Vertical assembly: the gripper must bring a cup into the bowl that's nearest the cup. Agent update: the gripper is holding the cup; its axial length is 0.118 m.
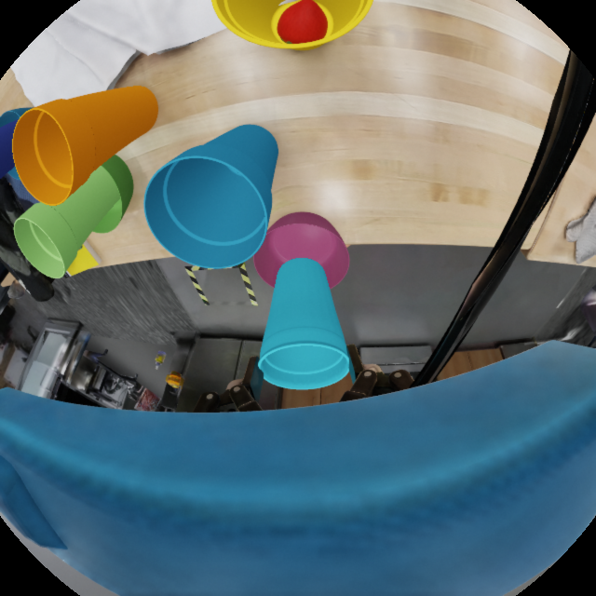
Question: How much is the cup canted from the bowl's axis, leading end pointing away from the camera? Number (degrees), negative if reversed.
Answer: 4.7

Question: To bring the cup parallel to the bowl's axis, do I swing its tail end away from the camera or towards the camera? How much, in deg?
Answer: Away, 4.7°

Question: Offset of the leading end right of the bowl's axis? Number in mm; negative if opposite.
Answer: 1.3

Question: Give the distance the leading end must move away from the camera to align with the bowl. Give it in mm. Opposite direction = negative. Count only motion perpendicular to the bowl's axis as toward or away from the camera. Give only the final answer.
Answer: 11.5

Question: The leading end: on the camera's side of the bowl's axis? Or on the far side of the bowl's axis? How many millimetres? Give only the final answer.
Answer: Camera's side, 11.5 mm

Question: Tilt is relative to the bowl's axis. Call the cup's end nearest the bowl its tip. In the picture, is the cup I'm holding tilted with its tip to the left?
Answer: Yes

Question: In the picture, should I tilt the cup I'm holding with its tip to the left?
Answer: No
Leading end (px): (301,276)
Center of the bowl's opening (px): (301,263)
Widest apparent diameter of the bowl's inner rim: 94 px
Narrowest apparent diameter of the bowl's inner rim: 70 px
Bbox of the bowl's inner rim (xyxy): [254, 224, 348, 294]
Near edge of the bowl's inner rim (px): (304,223)
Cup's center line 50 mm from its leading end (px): (302,309)
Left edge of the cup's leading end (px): (277,275)
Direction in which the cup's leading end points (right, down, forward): [-0.01, -0.70, 0.71]
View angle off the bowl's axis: 41.6°
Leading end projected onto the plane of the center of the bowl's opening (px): (302,256)
